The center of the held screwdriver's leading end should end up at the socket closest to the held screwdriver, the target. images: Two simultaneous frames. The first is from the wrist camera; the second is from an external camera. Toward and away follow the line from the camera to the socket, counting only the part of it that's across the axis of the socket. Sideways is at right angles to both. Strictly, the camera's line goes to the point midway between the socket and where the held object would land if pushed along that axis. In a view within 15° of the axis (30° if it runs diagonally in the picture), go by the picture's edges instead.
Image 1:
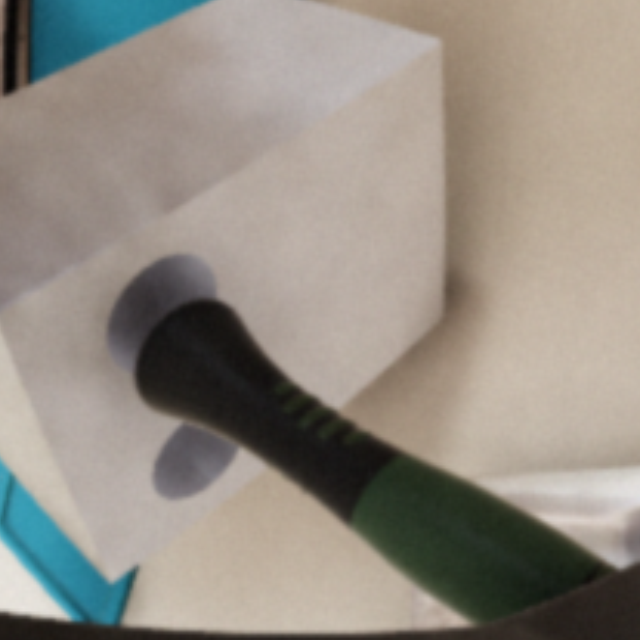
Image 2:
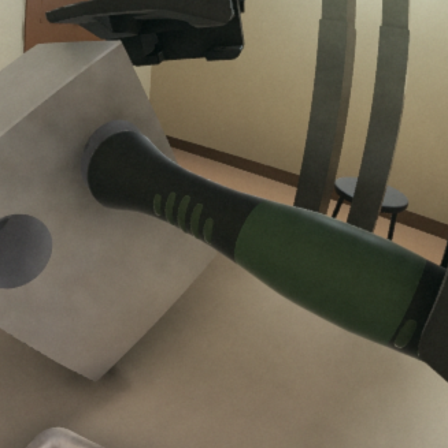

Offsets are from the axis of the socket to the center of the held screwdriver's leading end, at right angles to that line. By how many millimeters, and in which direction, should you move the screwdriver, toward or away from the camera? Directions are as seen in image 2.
2 mm away from the camera
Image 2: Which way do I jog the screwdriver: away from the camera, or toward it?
away
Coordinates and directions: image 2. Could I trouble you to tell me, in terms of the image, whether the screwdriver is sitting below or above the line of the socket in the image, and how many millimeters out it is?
Below, 2 mm
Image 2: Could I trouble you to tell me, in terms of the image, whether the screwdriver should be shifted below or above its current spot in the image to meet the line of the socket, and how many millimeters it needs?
Above, 2 mm
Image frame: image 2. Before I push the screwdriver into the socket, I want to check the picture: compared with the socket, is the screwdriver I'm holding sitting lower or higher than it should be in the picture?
lower
